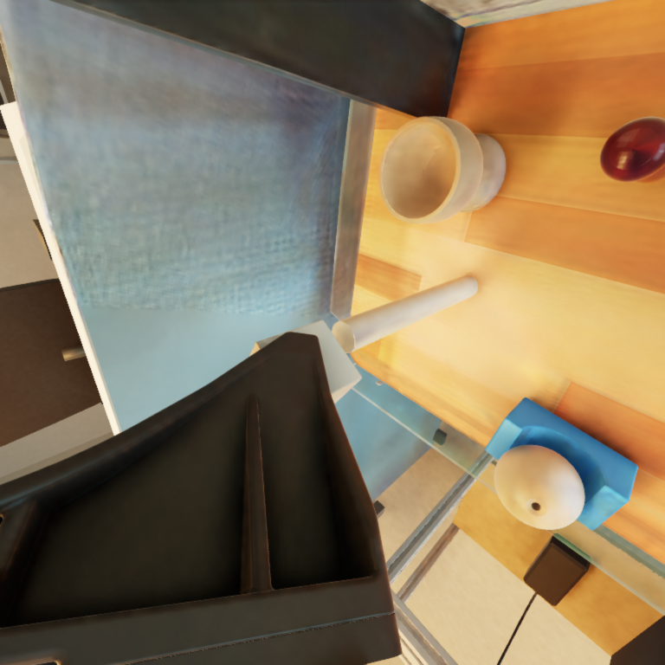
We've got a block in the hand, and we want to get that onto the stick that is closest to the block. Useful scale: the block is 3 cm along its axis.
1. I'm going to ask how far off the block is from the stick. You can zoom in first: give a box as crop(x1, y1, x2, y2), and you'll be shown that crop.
crop(290, 330, 420, 460)
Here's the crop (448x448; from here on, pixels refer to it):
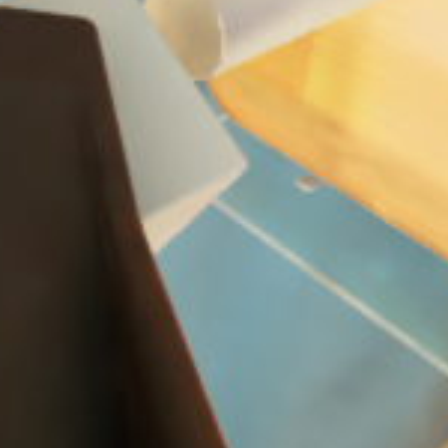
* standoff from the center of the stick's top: 0.0149 m
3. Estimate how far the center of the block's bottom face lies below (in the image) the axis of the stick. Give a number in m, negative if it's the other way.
+0.0081
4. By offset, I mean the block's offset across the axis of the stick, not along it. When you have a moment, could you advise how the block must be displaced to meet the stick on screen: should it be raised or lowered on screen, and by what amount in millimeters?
Raised, 8.1 mm
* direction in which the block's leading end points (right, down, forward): [0.74, -0.28, 0.62]
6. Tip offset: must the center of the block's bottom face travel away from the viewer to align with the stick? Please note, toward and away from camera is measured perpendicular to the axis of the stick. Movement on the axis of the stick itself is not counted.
yes
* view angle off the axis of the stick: 50°
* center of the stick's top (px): (181, 26)
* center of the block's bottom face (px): (129, 120)
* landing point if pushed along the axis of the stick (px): (216, 80)
